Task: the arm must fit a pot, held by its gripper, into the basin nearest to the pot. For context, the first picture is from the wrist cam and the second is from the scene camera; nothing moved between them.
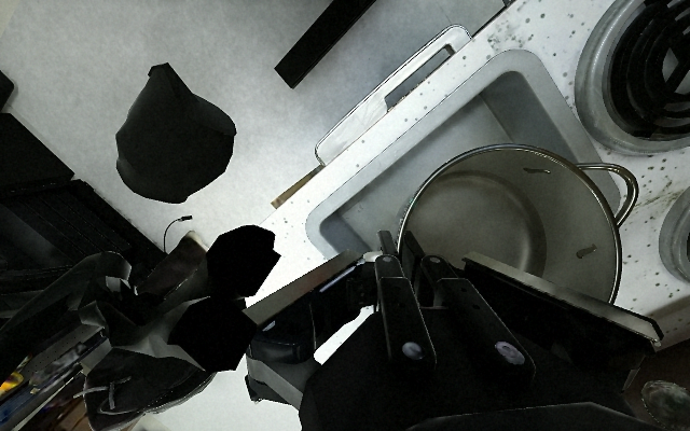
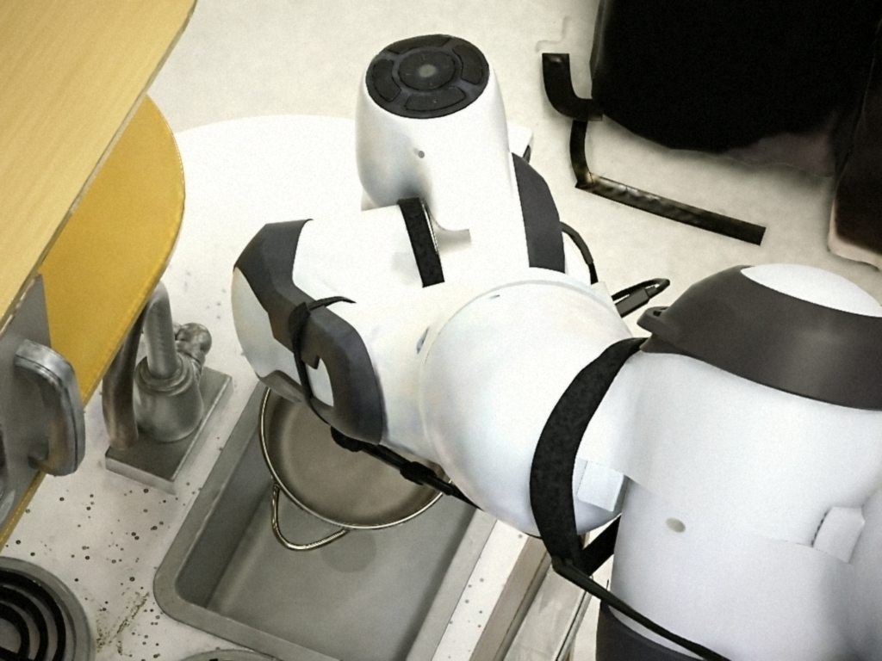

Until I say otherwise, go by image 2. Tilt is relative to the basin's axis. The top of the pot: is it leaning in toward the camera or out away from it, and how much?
In toward the camera, 20 degrees
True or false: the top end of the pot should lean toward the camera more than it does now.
False
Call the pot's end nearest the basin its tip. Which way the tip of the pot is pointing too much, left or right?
It points too much to the left.
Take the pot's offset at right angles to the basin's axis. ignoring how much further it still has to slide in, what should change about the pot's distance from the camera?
make it closer
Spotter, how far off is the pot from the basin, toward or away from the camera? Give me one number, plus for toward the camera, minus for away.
-8.0 mm
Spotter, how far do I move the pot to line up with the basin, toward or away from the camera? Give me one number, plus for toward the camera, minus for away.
+8.0 mm
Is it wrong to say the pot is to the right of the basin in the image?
No
